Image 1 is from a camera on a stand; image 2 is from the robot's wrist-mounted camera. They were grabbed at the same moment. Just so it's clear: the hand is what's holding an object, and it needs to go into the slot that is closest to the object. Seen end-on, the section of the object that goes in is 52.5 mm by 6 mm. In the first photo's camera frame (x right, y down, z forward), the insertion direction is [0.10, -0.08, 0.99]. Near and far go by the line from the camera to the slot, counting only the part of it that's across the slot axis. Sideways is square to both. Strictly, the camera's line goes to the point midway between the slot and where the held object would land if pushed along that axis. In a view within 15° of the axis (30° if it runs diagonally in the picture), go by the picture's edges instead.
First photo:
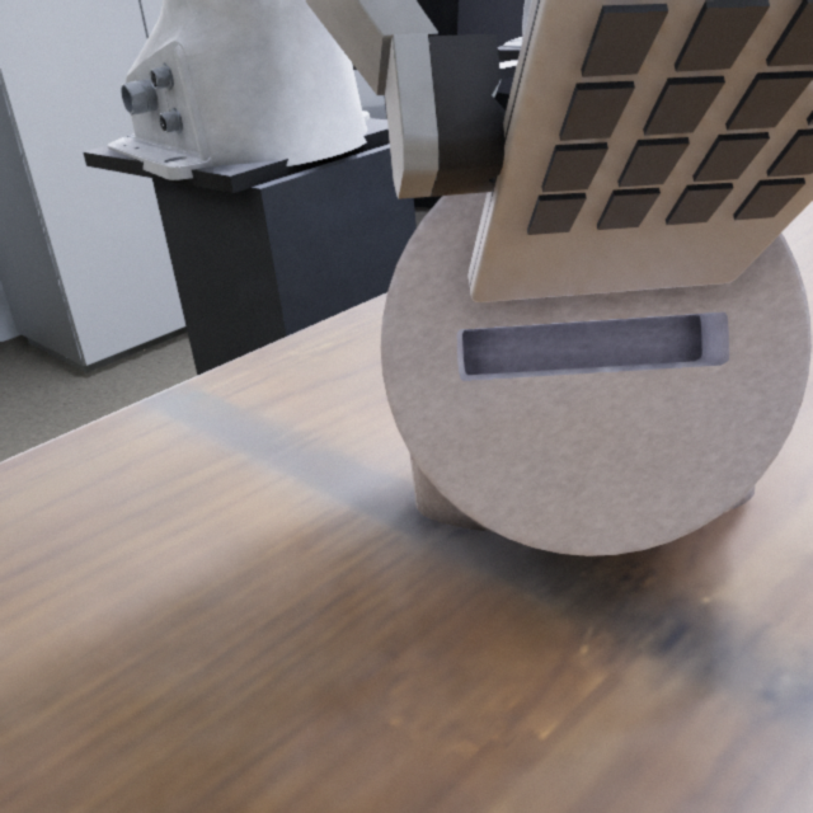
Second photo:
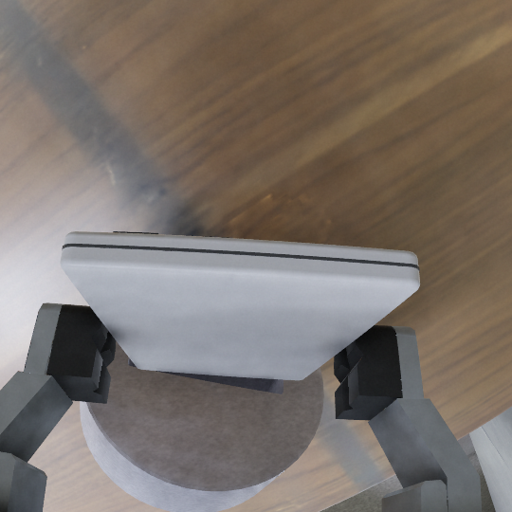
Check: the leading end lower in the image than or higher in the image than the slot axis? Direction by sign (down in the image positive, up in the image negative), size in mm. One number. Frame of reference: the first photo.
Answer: -13
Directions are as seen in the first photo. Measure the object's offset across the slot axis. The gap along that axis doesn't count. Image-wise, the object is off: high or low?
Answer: High
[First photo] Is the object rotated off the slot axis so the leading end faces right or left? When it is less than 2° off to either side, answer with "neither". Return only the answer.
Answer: Left
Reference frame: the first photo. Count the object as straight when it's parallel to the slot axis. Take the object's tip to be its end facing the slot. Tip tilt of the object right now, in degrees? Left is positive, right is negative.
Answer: +8°
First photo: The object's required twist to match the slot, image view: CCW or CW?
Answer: CW
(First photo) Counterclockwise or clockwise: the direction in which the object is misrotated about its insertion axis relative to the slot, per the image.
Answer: counterclockwise
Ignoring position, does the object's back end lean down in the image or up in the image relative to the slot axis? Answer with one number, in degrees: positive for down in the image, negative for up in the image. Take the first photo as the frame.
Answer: -21
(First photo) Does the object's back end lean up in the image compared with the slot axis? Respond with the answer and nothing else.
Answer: Yes
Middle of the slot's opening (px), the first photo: (591, 347)
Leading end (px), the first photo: (602, 281)
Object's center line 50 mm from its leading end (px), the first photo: (688, 135)
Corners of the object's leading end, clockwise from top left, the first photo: (470, 278), (727, 256), (733, 284), (474, 306)
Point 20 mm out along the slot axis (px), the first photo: (600, 348)
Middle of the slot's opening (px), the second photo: (208, 367)
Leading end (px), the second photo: (219, 367)
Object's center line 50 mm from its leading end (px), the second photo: (232, 319)
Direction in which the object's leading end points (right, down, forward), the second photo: [0.00, 0.34, 0.94]
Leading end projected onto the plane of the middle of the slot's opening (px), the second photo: (203, 398)
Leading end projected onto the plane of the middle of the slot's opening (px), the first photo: (591, 286)
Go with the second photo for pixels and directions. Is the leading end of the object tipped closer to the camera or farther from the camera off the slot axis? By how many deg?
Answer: Farther, 22°
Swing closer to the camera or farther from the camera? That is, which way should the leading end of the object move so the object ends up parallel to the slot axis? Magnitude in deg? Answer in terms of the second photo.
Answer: Closer, 22°
